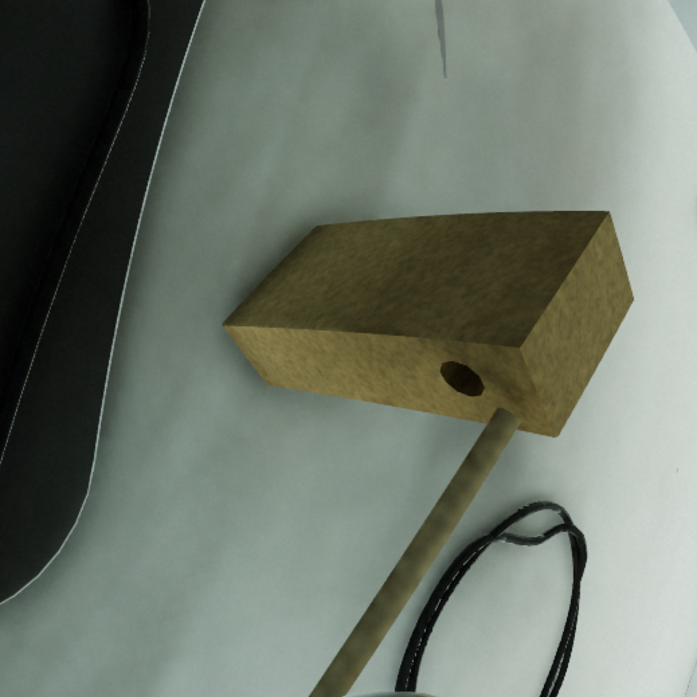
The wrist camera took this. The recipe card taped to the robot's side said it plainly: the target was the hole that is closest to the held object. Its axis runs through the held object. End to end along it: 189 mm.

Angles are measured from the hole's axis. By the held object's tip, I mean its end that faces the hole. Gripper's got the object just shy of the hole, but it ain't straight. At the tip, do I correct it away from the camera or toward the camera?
Away
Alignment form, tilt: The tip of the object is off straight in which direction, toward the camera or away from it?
The tip is off straight by 15° toward the camera.
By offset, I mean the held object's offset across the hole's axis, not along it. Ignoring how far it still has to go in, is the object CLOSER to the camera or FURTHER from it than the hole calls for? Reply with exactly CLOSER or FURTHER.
CLOSER
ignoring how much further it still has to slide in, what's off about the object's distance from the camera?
it's too close
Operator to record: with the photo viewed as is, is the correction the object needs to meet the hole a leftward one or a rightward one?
Leftward
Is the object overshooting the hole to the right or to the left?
right
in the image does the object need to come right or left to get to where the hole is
left
